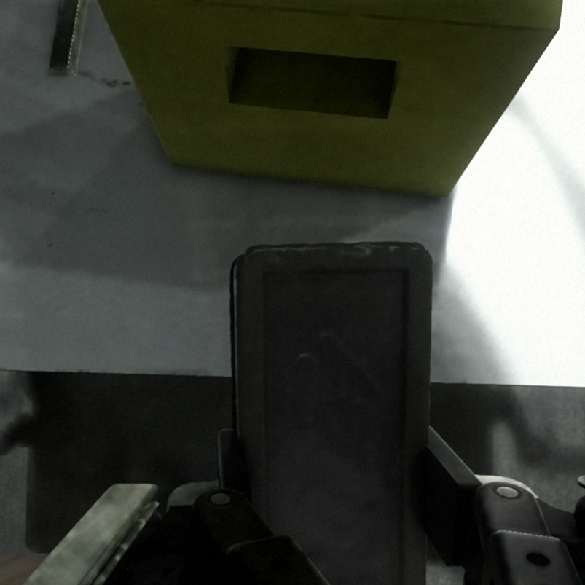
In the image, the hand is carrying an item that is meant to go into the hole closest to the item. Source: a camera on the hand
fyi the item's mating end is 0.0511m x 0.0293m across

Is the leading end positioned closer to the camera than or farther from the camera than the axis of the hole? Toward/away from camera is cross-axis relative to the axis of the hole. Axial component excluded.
closer
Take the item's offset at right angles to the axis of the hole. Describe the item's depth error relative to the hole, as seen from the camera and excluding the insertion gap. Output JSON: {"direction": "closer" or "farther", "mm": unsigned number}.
{"direction": "closer", "mm": 13.8}
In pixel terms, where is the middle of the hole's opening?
(308, 84)
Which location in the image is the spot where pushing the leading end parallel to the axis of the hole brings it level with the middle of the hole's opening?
(352, 60)
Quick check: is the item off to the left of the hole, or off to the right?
It's off to the right.
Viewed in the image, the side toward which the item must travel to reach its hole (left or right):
Left
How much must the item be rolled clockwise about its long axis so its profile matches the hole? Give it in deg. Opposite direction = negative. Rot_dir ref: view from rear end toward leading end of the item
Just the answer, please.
-8
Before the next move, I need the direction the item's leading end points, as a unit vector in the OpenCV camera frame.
[-0.03, -0.99, -0.12]
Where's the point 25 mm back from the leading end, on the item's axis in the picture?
(323, 336)
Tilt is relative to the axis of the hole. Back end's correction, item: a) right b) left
b
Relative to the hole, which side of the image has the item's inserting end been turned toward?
Left
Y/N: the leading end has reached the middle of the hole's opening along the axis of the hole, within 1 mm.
no
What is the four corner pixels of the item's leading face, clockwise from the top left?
(243, 241), (423, 236), (389, 247), (238, 251)
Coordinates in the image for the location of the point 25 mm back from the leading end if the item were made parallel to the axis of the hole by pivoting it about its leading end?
(308, 334)
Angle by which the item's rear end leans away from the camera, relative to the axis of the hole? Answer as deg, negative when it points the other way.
13
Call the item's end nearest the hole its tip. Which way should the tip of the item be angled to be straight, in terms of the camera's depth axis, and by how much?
Away from the camera, 13°
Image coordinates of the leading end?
(322, 244)
